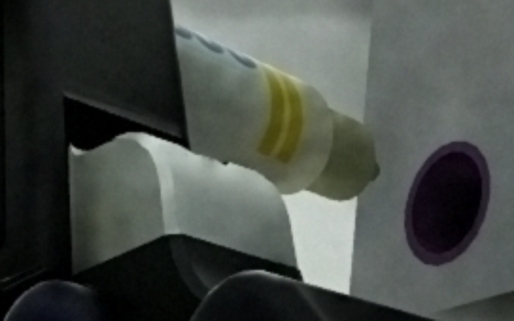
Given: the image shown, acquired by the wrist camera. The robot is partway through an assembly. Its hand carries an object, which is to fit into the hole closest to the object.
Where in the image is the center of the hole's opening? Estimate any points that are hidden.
(445, 201)
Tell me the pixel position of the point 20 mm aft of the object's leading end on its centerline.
(285, 134)
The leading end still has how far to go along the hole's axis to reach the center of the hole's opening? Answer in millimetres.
12.4 mm
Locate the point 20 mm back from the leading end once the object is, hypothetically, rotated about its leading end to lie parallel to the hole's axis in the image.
(258, 108)
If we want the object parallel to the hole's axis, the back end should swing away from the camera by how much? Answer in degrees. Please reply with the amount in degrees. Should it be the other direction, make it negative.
22
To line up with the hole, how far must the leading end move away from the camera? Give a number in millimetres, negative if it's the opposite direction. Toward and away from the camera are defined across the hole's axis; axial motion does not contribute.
0.6
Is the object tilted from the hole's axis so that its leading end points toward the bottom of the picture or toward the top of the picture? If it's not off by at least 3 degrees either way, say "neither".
Up
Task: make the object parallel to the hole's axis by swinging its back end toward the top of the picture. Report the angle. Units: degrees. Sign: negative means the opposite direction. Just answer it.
4
